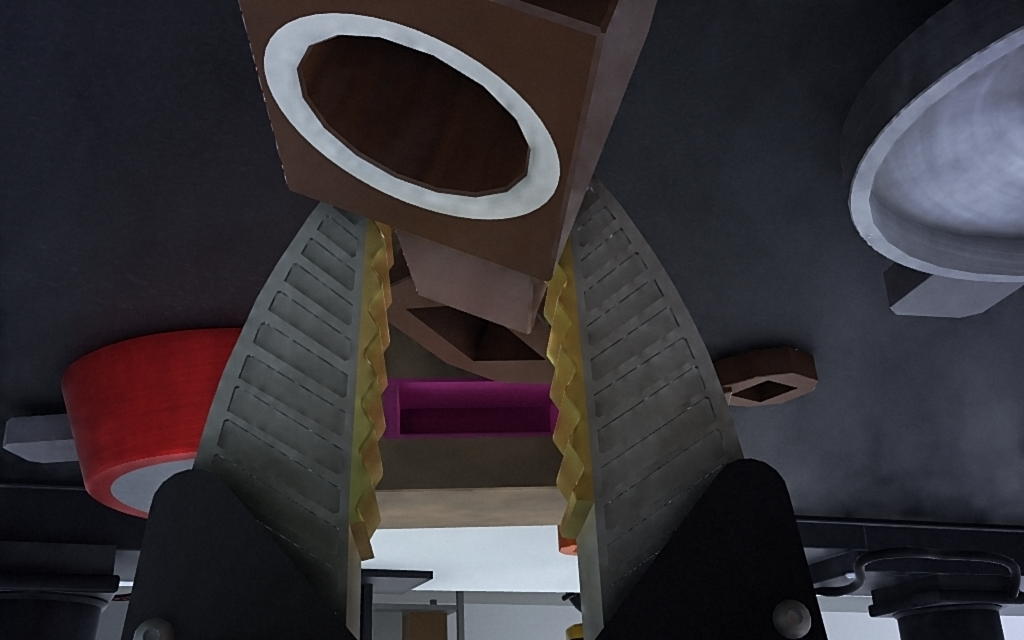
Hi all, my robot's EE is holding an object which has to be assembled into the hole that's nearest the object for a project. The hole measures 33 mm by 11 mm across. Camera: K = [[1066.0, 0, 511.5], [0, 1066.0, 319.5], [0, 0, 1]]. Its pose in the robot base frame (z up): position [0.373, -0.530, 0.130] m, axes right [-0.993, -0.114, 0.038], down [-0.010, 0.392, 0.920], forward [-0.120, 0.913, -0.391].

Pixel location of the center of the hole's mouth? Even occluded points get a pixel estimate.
(478, 407)

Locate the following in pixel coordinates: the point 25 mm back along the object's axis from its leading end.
(488, 289)

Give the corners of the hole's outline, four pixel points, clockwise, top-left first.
(397, 382), (557, 380), (560, 431), (397, 434)

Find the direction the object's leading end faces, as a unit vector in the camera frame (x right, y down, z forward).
[-0.06, 0.39, 0.92]

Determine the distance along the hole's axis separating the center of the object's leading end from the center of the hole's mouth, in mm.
32

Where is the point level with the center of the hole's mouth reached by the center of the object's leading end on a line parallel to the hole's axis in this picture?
(476, 406)

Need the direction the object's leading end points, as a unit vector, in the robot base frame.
[-0.06, 1.00, 0.00]

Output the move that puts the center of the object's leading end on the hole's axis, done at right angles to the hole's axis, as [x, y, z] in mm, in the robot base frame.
[-0.5, 0.0, 0.2]

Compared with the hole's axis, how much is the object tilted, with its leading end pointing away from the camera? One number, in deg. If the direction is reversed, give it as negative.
0

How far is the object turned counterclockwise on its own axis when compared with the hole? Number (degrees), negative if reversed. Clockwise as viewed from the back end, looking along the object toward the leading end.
-22

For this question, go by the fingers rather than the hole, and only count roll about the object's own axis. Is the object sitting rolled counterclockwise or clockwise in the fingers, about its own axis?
Clockwise

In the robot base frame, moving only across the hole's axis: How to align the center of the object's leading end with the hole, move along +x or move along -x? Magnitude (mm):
0 mm

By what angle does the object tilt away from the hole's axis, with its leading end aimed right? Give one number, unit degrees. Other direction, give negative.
0
